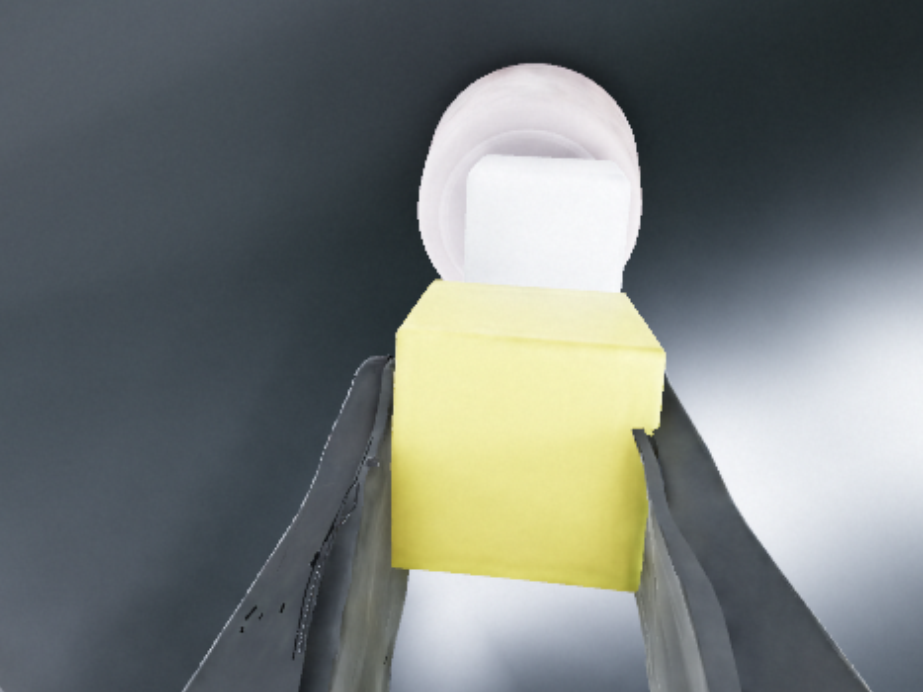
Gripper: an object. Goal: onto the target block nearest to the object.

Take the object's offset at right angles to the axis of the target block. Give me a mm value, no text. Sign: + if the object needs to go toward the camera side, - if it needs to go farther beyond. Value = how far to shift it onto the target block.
18
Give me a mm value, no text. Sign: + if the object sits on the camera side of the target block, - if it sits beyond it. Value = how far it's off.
-18
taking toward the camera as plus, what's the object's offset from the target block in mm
-18 mm
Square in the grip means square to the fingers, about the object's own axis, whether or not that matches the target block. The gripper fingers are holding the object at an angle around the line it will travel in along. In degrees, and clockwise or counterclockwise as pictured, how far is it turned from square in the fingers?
7 degrees, clockwise
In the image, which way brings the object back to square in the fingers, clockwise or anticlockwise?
anticlockwise
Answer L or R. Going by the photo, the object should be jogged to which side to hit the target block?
R
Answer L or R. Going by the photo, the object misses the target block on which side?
L
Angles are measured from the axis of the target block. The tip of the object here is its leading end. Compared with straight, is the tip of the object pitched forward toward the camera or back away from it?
The tip is pitched back away from the camera.
